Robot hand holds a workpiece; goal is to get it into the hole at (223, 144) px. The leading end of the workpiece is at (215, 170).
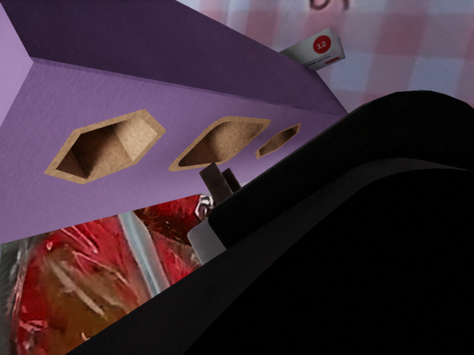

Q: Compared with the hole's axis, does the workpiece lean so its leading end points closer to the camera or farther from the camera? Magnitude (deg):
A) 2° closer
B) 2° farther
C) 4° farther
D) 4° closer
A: C
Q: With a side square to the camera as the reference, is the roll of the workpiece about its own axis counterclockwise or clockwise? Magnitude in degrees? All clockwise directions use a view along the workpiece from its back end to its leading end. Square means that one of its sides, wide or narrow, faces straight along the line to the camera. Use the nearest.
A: Counterclockwise, 17°
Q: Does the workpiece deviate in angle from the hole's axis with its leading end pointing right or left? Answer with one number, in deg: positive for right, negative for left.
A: 2
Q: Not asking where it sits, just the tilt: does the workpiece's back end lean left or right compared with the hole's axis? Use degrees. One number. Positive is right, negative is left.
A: -2
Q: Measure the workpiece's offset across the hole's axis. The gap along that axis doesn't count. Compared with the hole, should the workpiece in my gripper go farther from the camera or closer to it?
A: It should go farther from the camera.
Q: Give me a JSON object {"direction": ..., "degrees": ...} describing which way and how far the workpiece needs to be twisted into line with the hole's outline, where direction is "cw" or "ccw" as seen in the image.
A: {"direction": "ccw", "degrees": 16}
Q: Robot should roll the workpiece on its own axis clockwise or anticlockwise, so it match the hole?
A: anticlockwise
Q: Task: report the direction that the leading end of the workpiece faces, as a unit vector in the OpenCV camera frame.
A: [-0.49, -0.82, 0.28]
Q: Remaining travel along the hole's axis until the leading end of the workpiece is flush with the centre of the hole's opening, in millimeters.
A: 13 mm
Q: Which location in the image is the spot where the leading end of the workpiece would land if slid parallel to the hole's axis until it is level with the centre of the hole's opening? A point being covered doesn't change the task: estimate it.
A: (195, 138)
